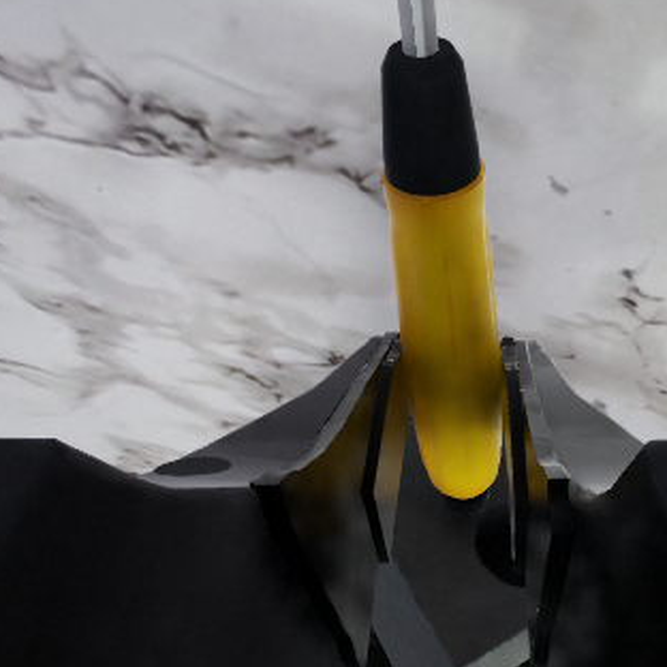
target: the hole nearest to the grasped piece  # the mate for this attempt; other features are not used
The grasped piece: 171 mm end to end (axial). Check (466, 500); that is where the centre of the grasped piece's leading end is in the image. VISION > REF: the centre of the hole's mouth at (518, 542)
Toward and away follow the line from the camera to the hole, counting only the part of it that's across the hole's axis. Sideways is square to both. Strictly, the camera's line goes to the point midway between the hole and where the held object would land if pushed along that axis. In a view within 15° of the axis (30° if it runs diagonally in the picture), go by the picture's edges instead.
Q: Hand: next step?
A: Swing the grasped piece's back end 13.9° to the right and 9.1° further from the camera, pivoting on its leading end. Move the grasped piece 16.8 mm to the right and 1.6 mm nearer to the camera. Then push it straight in.
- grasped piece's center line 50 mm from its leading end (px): (454, 381)
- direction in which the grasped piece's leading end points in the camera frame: [0.02, 0.71, 0.70]
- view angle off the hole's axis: 32.9°
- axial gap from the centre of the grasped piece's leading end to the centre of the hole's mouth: 3.2 mm
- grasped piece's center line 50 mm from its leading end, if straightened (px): (520, 378)
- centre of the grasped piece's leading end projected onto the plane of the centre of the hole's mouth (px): (464, 507)
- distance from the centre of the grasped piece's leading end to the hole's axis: 16.9 mm
